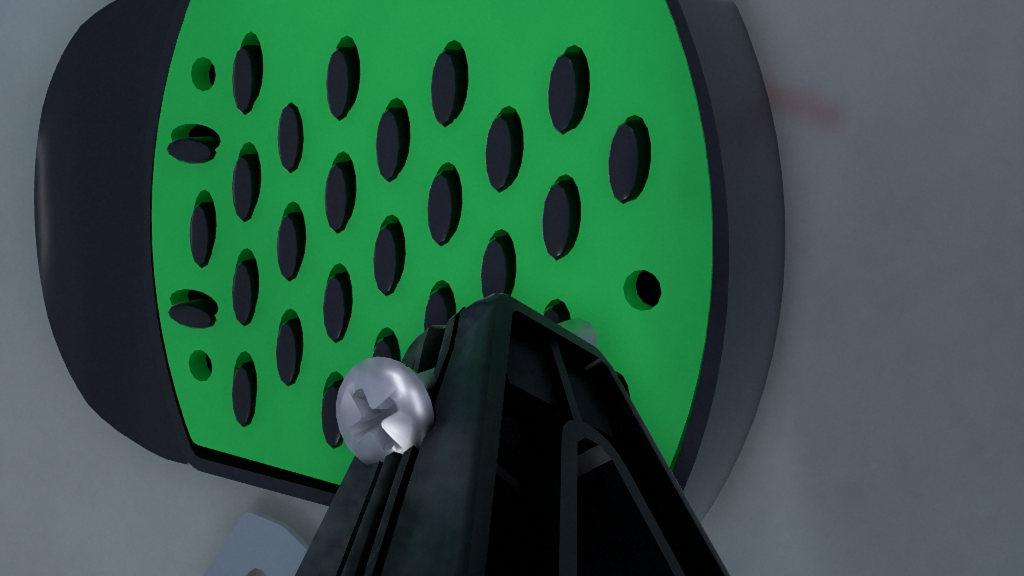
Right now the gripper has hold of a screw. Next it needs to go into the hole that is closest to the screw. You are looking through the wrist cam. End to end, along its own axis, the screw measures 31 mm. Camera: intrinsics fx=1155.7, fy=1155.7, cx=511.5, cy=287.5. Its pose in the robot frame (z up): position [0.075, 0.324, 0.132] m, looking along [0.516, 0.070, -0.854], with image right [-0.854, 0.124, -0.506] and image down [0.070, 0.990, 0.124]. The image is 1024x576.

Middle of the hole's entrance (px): (642, 290)
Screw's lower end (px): (578, 338)
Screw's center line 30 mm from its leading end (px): (380, 416)
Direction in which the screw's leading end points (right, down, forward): [0.49, -0.14, 0.86]
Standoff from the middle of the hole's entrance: 19.6 mm
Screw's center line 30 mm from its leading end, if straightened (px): (374, 410)
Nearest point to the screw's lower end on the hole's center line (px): (553, 317)
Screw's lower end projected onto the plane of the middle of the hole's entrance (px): (664, 308)

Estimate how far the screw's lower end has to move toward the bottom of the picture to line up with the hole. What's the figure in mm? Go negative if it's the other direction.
-2.5

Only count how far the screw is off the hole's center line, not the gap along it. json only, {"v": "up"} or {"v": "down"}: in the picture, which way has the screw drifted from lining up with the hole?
{"v": "down"}

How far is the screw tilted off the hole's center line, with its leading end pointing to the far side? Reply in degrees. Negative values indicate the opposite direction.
+1

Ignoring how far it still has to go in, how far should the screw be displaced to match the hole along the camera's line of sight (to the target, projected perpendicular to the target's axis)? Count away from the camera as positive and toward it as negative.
+1.8 mm

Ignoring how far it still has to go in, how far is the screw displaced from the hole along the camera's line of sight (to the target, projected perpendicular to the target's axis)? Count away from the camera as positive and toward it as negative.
-1.8 mm

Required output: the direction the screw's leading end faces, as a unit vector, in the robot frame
[0.02, -0.01, -1.00]

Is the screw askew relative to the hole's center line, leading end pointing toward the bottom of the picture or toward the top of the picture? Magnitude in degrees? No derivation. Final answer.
Up, 1 degree

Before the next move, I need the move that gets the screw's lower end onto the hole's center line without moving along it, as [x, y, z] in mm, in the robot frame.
[2.3, -2.1, 0.0]

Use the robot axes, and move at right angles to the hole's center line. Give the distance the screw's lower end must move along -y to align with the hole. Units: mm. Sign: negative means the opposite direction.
+2.1

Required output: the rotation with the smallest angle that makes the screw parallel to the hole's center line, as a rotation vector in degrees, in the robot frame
[1, 1, 0]
